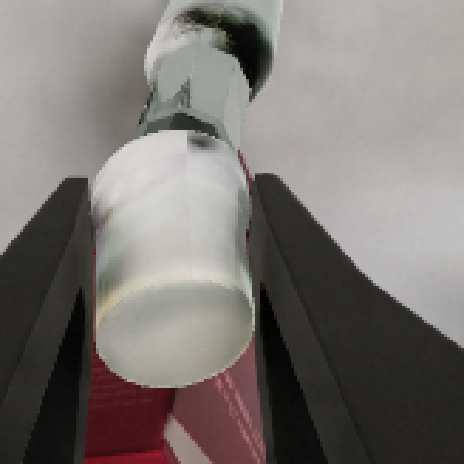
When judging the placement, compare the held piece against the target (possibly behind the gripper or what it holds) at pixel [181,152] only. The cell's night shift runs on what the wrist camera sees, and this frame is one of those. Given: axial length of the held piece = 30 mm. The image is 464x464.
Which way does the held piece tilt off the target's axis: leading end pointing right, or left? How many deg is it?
11 degrees left
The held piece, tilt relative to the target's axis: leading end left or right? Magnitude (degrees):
11 degrees left
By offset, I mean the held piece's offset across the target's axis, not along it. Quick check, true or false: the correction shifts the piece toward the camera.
False
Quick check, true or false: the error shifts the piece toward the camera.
True
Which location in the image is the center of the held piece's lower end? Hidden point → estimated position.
[168, 191]
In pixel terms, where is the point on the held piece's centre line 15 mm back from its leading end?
[171, 258]
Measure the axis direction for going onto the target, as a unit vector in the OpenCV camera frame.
[0.16, -0.39, 0.91]
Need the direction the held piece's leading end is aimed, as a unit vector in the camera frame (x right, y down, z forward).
[-0.03, -0.40, 0.92]
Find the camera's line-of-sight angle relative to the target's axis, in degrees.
32
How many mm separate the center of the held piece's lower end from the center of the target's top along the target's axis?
17 mm
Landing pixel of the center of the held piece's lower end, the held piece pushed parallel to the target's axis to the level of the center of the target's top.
[186, 133]
